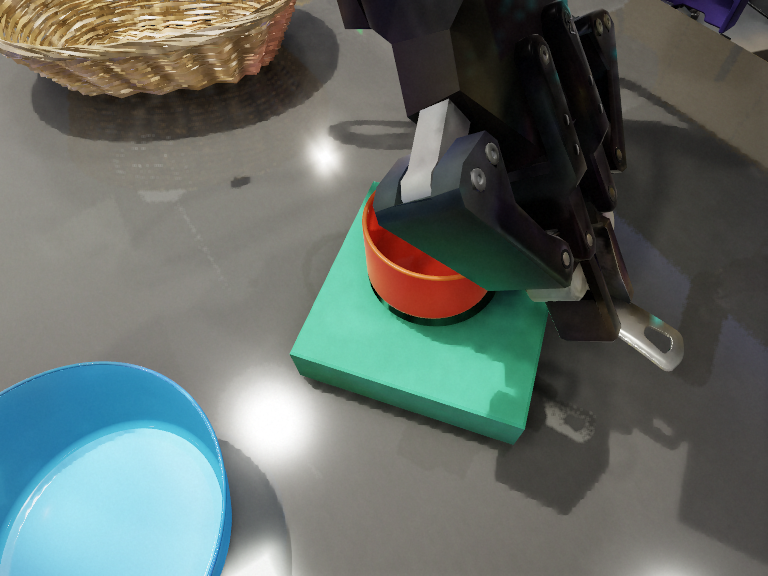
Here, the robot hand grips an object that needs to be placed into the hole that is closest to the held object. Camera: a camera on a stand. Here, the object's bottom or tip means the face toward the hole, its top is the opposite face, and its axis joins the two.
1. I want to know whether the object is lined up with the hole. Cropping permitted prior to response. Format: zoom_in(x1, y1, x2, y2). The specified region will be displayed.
zoom_in(280, 140, 580, 440)
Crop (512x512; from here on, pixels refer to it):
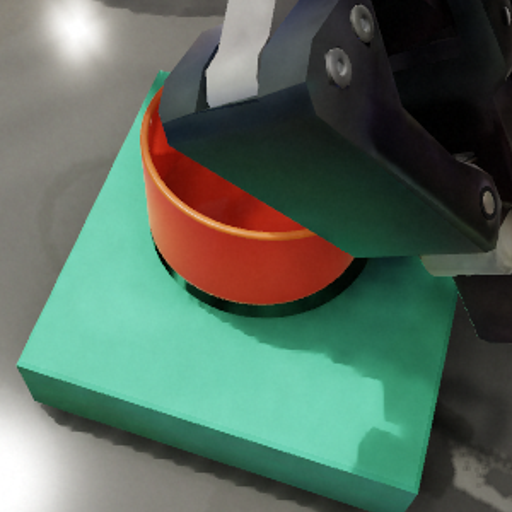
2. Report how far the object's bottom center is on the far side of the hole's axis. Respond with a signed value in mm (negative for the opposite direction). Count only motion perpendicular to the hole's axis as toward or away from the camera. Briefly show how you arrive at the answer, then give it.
Bottom at [253, 217], hole at [261, 215]
Gap along the axis ≈ 4.0 mm
Pushed straight in, it lands at [253, 225]
Its miss has a component of 10.1 px toward the camera
Scale that way ≈ 2.94 px/mm
Offset = 10.1 / 2.94 = 3.4 mm
Answer: -3.4
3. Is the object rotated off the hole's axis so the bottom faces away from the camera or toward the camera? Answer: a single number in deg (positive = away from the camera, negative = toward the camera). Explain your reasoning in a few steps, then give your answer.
Bottom at [253, 217]
10 mm back along its center line: [257, 194]
If it were straight, that would be at [254, 196]
The difference has a component of 2.4 px away from the camera
At about 3.05 px/mm, that's 2.4 / 3.05 = 0.8 mm
Its top leans asin(0.8 / 10) = 5° that way, so its bottom points toward the camera
Answer: -5
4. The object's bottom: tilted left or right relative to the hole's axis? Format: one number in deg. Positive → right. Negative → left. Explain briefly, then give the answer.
Bottom at [253, 217]
10 mm back along its center line: [257, 194]
If it were straight, that would be at [254, 196]
The difference has a component of 2.1 px right
At about 3.75 px/mm, that's 2.1 / 3.75 = 0.6 mm
Its top leans asin(0.6 / 10) = 3° that way, so its bottom points left
Answer: -3
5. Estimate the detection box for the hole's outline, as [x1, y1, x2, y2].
[150, 126, 377, 318]
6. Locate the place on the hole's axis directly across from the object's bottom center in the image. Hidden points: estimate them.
[262, 207]
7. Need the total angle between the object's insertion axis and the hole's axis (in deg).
5
